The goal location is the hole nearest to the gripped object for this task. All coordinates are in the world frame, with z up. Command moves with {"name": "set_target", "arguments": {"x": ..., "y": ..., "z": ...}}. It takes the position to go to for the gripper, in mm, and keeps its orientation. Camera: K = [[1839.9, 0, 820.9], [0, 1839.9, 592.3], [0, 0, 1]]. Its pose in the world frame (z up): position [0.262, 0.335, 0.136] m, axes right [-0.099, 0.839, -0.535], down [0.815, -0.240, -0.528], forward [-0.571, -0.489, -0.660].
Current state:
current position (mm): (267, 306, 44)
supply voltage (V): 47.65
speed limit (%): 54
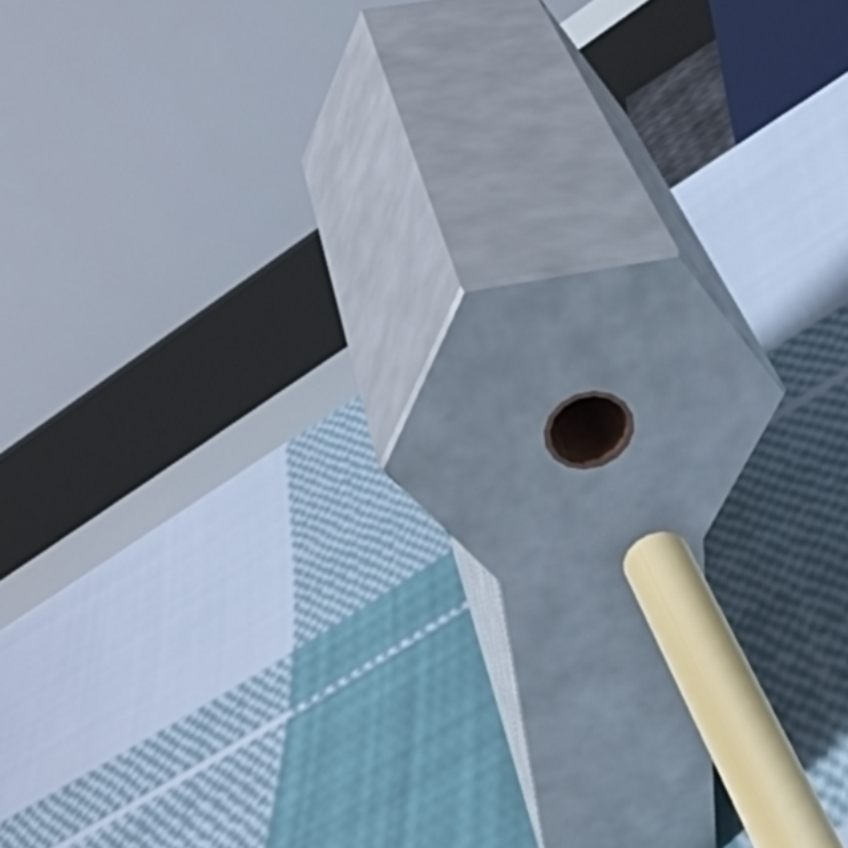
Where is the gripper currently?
(267, 306, 44)

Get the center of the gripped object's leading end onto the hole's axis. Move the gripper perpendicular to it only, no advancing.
{"name": "set_target", "arguments": {"x": 268, "y": 304, "z": 39}}
